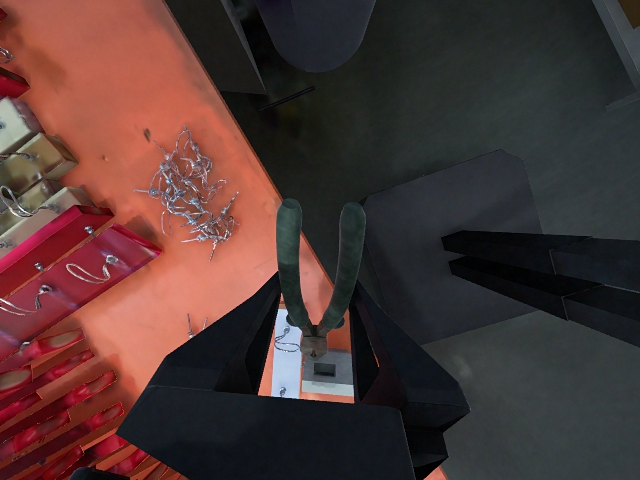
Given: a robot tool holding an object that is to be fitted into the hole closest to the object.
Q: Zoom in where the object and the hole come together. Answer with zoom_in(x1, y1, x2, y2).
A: zoom_in(240, 290, 350, 400)
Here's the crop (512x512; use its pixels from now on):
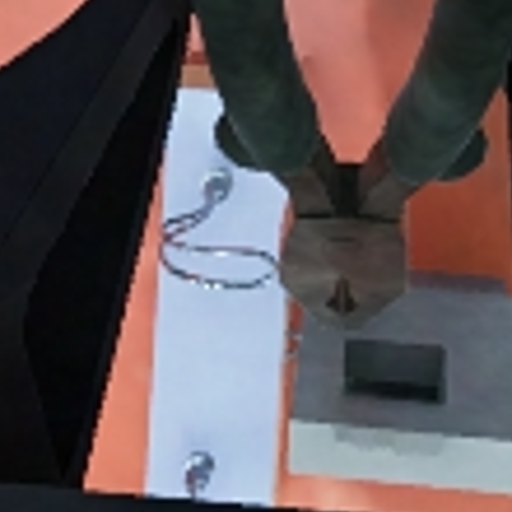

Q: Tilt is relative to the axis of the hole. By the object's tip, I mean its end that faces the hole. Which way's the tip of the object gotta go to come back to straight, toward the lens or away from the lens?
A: Toward

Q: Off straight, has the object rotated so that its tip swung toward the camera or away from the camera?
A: Away from the camera

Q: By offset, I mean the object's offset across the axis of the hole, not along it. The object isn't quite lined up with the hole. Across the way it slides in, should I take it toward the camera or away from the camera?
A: toward

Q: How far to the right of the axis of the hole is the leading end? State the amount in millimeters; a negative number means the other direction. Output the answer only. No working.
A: -12.5

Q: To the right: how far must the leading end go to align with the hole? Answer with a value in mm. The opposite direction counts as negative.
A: 12.5

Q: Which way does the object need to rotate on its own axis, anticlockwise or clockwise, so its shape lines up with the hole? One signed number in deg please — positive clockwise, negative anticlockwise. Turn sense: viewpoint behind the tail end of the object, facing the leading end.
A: 2
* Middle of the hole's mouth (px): (394, 370)
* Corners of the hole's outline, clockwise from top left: (345, 337), (445, 346), (446, 405), (340, 395)
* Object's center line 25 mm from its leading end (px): (344, 266)
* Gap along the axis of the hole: 13.9 mm
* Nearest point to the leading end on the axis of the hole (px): (399, 332)
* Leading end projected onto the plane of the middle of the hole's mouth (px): (338, 355)
